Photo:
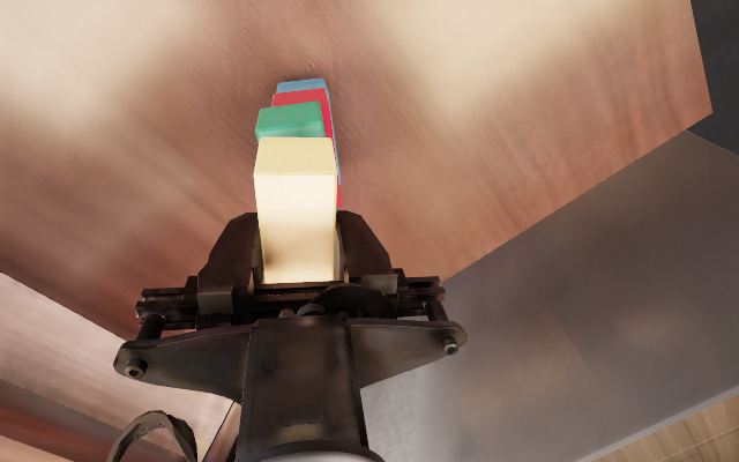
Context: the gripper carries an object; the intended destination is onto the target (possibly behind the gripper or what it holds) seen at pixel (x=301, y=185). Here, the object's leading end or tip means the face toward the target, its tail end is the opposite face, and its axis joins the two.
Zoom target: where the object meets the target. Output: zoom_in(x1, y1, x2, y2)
zoom_in(170, 40, 430, 300)
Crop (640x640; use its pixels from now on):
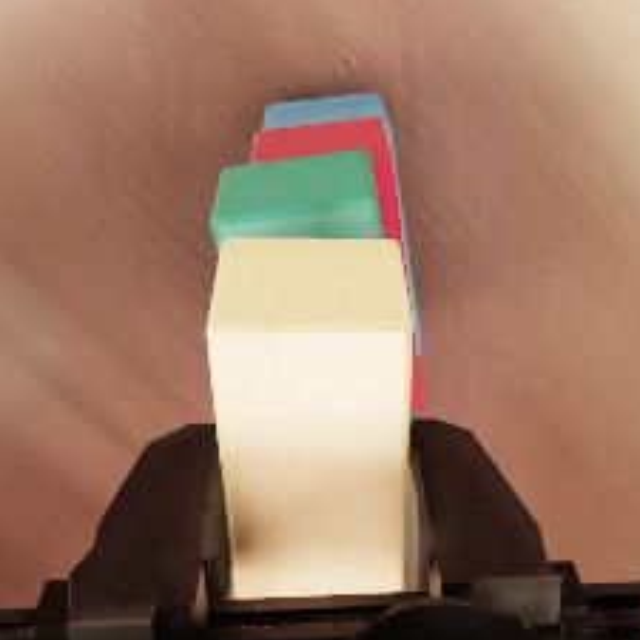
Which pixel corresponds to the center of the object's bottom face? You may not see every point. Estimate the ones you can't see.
(315, 394)
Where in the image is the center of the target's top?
(324, 356)
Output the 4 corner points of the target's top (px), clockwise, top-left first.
(206, 219), (378, 195), (422, 470), (278, 494)
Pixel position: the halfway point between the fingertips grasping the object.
(317, 475)
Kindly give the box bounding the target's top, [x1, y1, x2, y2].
[206, 195, 422, 494]
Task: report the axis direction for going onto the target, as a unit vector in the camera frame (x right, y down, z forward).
[-0.15, -0.56, 0.81]
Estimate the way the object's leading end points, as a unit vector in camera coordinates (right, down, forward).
[-0.15, -0.61, 0.78]
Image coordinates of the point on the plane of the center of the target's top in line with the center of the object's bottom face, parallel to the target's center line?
(314, 354)
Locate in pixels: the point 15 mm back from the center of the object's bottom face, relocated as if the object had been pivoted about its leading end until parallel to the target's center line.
(316, 439)
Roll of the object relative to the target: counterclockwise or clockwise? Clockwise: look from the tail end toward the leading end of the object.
clockwise
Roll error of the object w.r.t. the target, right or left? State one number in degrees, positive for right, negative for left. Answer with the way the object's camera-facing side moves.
9
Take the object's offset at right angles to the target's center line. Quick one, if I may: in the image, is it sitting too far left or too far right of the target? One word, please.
left
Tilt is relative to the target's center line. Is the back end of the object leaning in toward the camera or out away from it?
away
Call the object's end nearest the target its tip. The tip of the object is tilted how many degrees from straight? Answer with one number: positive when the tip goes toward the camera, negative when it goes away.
+4°
